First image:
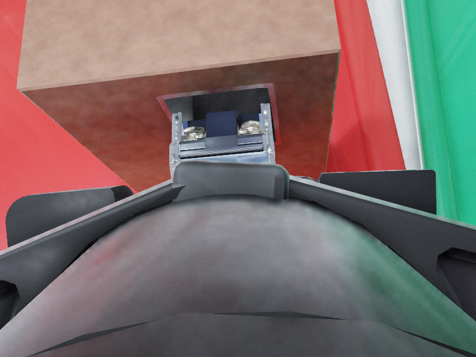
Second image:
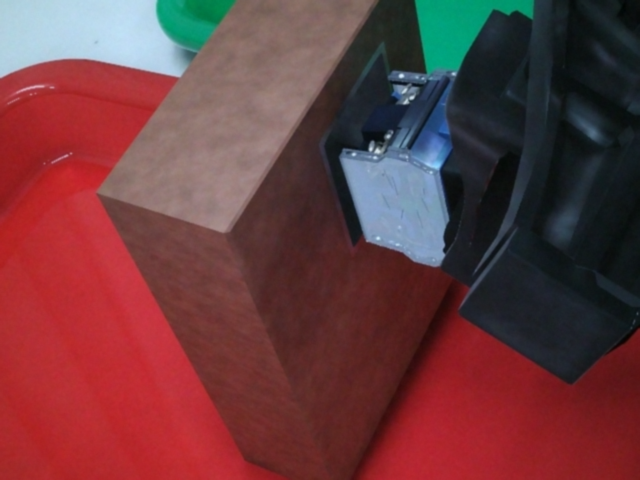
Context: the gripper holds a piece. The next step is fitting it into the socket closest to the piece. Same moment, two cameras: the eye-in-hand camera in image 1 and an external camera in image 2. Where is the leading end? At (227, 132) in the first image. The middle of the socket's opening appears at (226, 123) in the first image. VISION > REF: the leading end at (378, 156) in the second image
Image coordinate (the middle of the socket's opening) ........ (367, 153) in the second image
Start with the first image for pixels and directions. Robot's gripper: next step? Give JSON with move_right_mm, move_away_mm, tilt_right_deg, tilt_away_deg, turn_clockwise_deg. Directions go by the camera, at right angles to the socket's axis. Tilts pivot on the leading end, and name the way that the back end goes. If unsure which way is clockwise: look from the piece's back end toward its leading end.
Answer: {"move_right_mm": -0.3, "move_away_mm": -0.5, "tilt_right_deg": 0, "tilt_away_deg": 4, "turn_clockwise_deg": -2}
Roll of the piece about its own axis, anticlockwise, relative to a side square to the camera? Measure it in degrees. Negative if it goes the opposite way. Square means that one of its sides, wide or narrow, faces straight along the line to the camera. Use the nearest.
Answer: 6
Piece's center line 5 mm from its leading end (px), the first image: (227, 146)
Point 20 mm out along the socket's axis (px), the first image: (228, 183)
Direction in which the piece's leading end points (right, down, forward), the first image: [-0.06, -0.92, 0.39]
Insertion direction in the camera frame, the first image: [-0.05, -0.94, 0.33]
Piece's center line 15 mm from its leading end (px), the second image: (436, 169)
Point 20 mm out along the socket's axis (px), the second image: (445, 173)
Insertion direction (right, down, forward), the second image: [-0.87, -0.27, 0.41]
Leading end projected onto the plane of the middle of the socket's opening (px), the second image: (367, 154)
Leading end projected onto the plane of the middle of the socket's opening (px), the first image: (226, 124)
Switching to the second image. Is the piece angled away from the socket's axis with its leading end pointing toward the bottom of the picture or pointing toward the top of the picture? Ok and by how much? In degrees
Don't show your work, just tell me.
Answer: Down, 3 deg
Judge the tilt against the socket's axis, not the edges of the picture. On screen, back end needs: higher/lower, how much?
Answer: Lower, 3°
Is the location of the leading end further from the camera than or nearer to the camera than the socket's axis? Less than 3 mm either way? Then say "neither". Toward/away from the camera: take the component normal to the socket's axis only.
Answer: neither
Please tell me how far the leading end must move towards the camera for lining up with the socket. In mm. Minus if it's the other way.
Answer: 1
